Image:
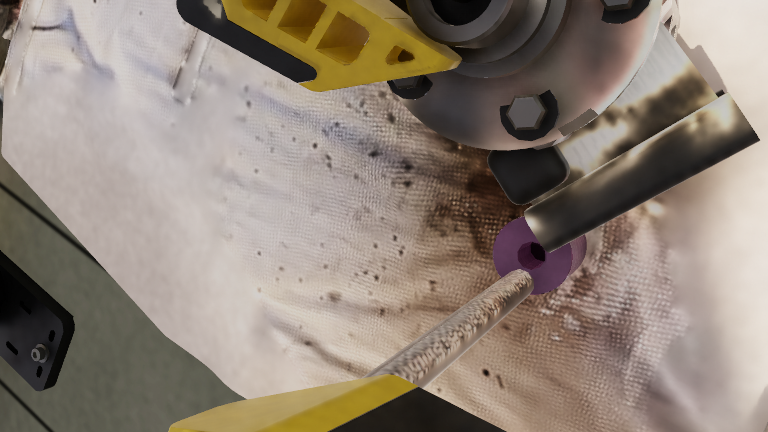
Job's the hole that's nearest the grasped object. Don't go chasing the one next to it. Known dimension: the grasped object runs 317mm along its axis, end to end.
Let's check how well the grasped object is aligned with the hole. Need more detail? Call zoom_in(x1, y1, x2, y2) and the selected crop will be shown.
zoom_in(470, 220, 580, 330)
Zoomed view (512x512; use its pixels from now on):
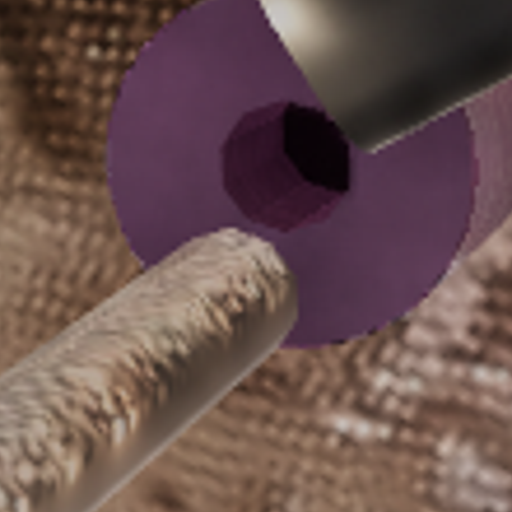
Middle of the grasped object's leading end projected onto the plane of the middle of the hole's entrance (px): (301, 244)
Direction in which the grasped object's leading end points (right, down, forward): [0.47, -0.13, 0.87]
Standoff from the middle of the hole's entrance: 25.4 mm
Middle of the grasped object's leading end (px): (237, 291)
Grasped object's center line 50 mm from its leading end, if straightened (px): (70, 411)
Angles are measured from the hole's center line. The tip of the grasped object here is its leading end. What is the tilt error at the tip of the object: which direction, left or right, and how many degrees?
Right, 2°
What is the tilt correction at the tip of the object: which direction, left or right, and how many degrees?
Left, 2°
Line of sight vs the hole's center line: 15°
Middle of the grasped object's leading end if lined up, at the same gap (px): (219, 205)
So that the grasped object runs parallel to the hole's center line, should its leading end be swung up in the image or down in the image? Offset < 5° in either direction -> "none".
none
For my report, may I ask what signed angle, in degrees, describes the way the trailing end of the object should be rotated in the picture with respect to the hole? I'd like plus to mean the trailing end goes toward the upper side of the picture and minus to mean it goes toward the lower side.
+3°
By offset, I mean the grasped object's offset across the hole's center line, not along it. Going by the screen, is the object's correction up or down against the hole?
The correction is up on the screen.
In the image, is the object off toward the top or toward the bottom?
Bottom
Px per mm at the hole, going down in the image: 10.2
